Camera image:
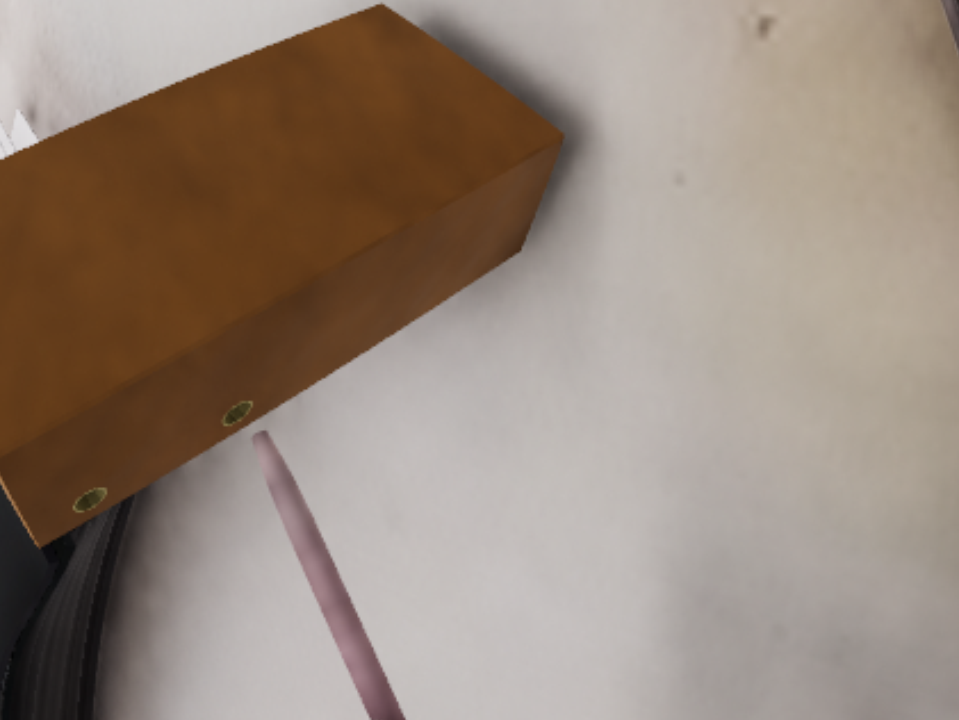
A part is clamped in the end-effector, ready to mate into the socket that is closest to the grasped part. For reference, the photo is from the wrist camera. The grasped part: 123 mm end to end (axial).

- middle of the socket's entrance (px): x=237, y=413
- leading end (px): x=259, y=434
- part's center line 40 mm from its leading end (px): x=372, y=685
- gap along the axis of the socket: 5.0 mm
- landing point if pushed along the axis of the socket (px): x=239, y=410

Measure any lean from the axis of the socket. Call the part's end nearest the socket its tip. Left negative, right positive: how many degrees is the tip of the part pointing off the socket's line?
14°

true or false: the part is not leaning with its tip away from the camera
true

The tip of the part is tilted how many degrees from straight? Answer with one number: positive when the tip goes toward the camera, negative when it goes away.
+3°
